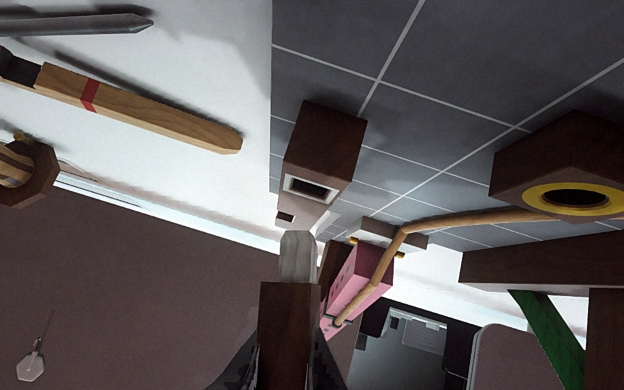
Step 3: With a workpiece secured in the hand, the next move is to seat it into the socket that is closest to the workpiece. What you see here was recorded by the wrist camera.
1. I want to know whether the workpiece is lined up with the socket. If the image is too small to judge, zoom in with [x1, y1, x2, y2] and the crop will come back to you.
[150, 100, 410, 360]
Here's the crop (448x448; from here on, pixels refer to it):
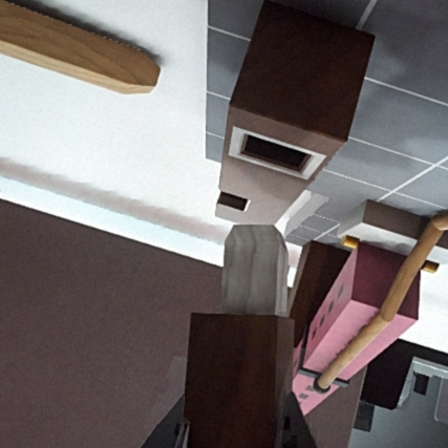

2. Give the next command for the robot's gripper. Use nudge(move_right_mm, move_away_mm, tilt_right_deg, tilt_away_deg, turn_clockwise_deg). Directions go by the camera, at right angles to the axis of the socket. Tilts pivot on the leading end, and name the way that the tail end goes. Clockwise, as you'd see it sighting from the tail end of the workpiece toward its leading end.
nudge(-1.3, -12.7, -14, 2, 17)

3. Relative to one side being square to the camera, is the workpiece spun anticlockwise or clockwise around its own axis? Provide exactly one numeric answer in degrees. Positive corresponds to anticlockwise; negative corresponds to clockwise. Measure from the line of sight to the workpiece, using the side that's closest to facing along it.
12
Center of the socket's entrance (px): (273, 155)
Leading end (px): (258, 229)
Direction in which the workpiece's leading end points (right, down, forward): [0.04, -0.96, 0.28]
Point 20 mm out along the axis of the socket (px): (239, 266)
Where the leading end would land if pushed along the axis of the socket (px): (275, 174)
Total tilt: 14°
